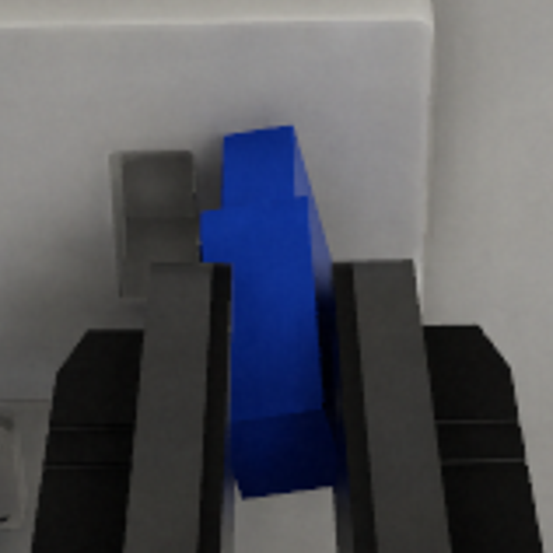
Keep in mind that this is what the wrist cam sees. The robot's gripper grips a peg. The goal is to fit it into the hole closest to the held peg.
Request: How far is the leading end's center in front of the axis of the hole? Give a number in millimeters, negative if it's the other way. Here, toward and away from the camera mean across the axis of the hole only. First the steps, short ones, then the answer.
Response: Leading end at (279, 202), hole at (155, 228)
Gap along the axis ≈ 1.8 mm
Pushed straight in, it lands at (279, 187)
Its miss has a component of 41.7 px toward the viewer
Scale that way ≈ 7.65 px/mm
Offset = 41.7 / 7.65 = 5.5 mm
=> 5.5
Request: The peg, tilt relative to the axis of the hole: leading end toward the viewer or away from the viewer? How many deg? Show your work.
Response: Leading end at (279, 202)
20 mm back along its center line: (281, 385)
If it were straight, that would be at (283, 386)
The difference has a component of 1.2 px toward the viewer
At about 7.94 px/mm, that's 1.2 / 7.94 = 0.2 mm
Its back end leans asin(0.2 / 20) = 1° that way, so its leading end points away from the viewer
=> away, 1°
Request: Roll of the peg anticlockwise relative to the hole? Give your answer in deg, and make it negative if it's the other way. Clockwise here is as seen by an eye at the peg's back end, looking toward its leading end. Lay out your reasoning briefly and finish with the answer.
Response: Across its leading end, its midline runs from (245, 207) to (313, 196)
Matched to the hole, that would run from (244, 202) to (314, 201)
So it's rolled about 11° anticlockwise
=> 11
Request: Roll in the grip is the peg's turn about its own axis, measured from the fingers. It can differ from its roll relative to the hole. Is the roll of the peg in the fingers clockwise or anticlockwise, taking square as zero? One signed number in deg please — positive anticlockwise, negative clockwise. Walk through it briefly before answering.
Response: Across its leading end, its midline runs from (245, 207) to (313, 196)
Square in the fingers, that would run from (244, 202) to (314, 201)
So it's rolled about 12° anticlockwise
=> 12
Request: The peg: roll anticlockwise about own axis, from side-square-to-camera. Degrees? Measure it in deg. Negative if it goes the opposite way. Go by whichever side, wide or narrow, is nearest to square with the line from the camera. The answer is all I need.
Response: 11
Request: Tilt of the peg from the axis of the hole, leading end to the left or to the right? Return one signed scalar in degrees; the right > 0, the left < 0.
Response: 1
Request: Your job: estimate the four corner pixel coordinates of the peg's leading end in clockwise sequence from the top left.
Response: (222, 135), (293, 124), (333, 265), (266, 275)
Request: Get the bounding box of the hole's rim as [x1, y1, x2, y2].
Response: [108, 152, 199, 300]
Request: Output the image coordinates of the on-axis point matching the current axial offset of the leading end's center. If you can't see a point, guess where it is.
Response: (154, 243)
